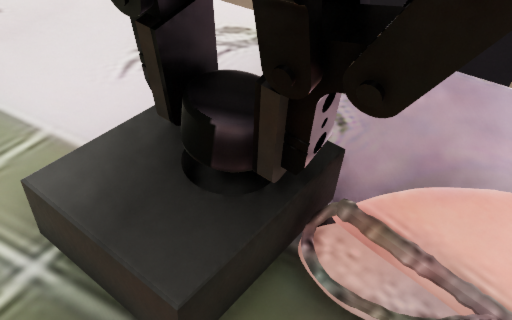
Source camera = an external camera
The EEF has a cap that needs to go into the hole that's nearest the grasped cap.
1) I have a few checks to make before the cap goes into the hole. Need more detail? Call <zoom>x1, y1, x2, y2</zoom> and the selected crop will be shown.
<zoom>140, 60, 300, 220</zoom>
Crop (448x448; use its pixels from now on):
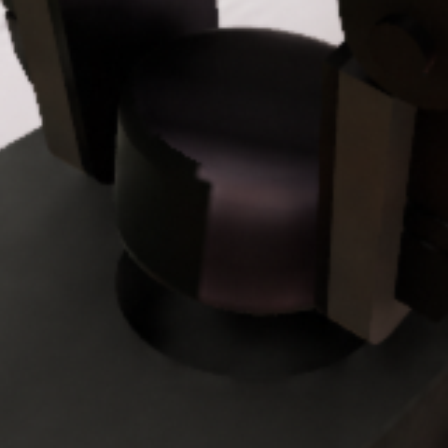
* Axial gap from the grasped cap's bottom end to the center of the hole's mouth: 6.6 mm
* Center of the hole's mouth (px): [254, 278]

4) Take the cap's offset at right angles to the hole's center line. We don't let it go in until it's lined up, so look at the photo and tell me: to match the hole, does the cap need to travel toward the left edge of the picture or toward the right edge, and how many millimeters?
Toward the right edge, 0.6 mm

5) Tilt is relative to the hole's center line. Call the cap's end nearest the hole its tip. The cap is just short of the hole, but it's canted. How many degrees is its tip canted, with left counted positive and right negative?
+5°

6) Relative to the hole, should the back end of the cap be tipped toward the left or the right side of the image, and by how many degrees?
Toward the left side, 5 degrees

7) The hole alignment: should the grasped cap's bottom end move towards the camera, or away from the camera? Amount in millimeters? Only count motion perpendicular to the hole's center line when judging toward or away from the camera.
0.6 mm towards
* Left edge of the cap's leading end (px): [115, 216]
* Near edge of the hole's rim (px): [251, 378]
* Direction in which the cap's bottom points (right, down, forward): [-0.15, 0.74, 0.66]
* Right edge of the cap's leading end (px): [383, 243]
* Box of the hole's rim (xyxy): [114, 193, 392, 378]
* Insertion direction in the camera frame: [-0.06, 0.74, 0.67]
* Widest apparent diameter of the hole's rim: 277 px
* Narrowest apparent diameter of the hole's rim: 185 px
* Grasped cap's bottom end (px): [250, 229]
